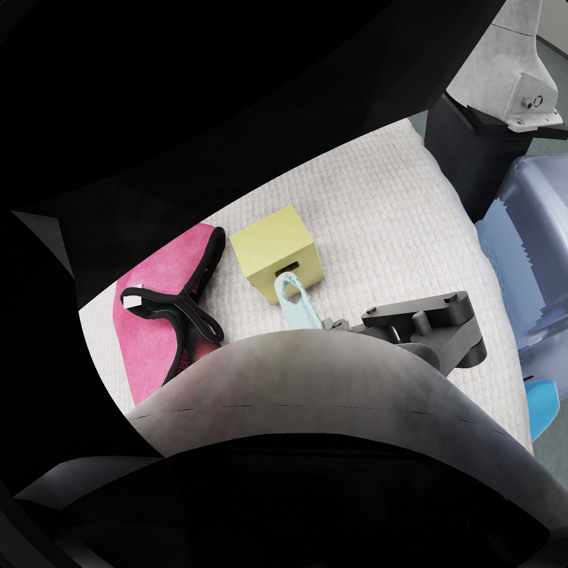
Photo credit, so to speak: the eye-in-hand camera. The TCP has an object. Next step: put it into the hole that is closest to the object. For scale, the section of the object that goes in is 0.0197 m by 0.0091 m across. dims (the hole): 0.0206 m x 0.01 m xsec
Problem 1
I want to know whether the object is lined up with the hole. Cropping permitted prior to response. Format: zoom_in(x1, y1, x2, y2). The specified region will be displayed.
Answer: zoom_in(210, 250, 310, 350)
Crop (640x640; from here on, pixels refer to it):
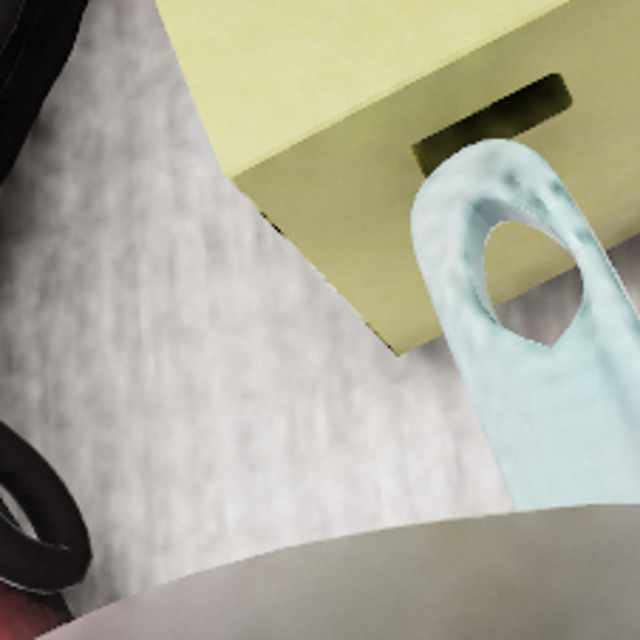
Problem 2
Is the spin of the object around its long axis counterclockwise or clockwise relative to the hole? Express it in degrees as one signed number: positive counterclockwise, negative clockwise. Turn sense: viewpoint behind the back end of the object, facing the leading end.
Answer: 3
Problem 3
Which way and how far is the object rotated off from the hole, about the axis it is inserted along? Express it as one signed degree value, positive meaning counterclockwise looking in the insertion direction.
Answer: +3°
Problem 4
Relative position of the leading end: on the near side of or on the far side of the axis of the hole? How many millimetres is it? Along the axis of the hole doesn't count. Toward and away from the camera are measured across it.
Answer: near side, 5.9 mm
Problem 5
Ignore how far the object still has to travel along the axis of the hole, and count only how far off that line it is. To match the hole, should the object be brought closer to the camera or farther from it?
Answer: Farther
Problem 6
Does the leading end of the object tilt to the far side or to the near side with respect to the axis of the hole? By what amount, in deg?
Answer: far side, 1 degree
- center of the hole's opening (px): [492, 126]
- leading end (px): [468, 162]
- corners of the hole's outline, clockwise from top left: [405, 148], [558, 68], [575, 105], [428, 181]
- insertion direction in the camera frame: [-0.39, -0.81, 0.45]
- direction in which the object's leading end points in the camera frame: [-0.37, -0.81, 0.46]
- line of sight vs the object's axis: 61 degrees
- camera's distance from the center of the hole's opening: 21.3 cm
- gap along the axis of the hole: 6.3 mm
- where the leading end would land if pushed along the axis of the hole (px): [448, 121]
